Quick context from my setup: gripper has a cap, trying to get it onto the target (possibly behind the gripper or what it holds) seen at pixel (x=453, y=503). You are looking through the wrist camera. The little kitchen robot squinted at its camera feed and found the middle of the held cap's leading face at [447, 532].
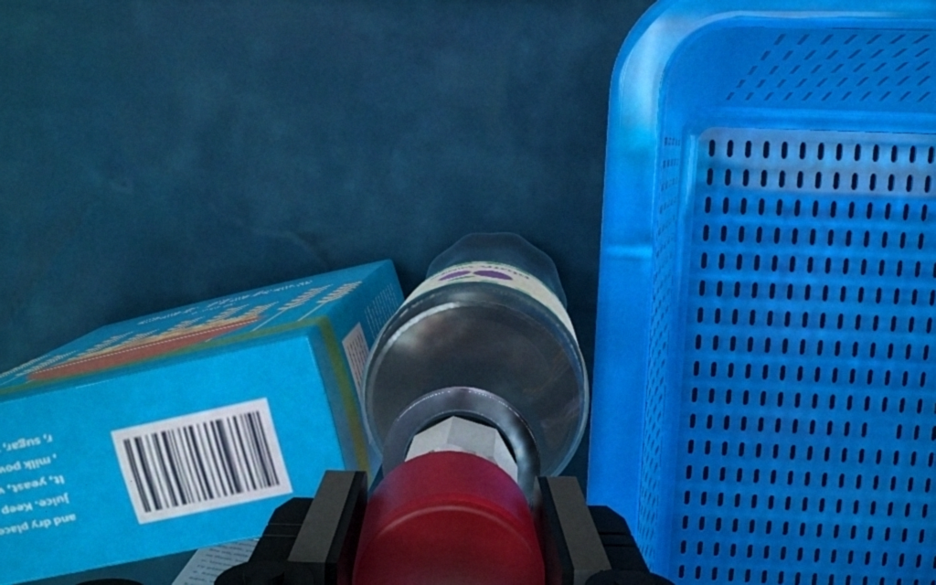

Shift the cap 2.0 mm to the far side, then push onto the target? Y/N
No. Swing the cap's back end 5° left, pivoting on its leading end. Then make that move, and push it straight on.
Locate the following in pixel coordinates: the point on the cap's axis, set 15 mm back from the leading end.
[448, 573]
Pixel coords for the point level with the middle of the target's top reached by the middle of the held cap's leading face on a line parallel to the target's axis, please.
[455, 494]
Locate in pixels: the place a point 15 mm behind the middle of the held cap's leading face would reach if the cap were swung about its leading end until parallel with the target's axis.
[439, 573]
